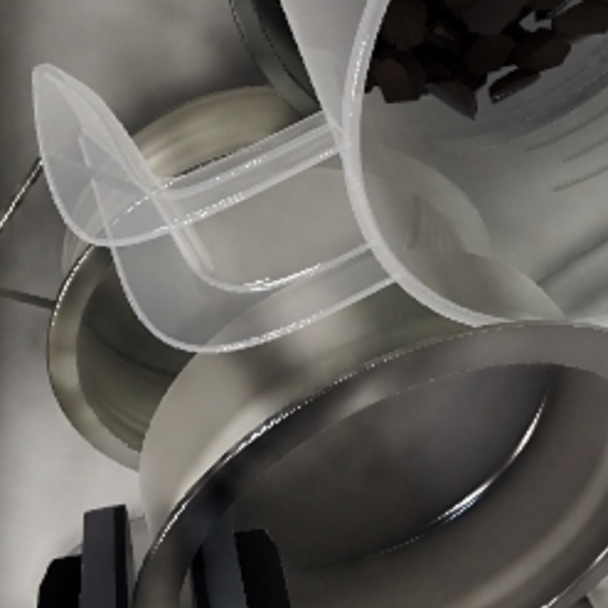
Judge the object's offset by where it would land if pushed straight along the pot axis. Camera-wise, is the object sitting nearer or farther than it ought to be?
nearer
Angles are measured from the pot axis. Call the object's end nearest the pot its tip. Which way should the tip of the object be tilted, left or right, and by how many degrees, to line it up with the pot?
Right, 5 degrees
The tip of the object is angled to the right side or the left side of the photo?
It is angled to the left side.
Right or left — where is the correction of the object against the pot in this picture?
Left
